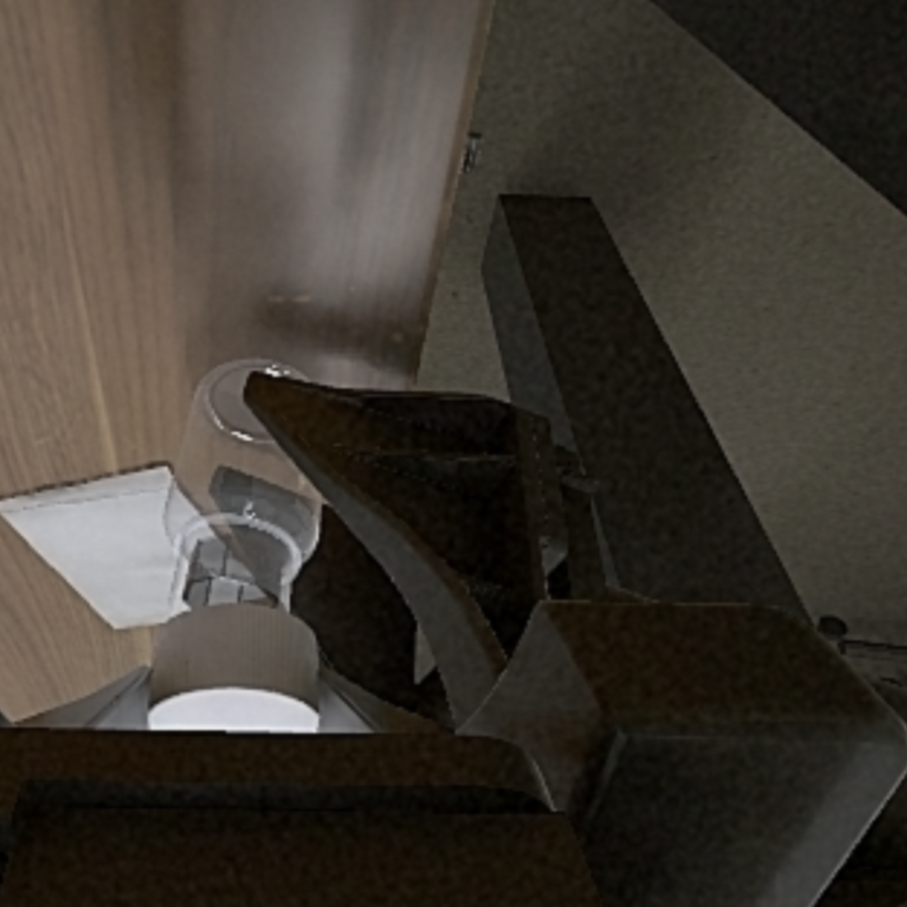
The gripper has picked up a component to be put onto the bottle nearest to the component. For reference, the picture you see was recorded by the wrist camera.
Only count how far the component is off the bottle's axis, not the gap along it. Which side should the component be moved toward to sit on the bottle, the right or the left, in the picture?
left
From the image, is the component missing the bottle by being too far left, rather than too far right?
No
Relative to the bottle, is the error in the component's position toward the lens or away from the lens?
Toward the lens
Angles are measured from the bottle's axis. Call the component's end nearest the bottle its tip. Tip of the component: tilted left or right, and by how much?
Left by 7°
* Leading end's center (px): (235, 645)
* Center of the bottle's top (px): (229, 601)
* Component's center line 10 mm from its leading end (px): (234, 689)
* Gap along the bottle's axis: 20.4 mm
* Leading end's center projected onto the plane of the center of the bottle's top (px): (246, 567)
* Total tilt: 7°
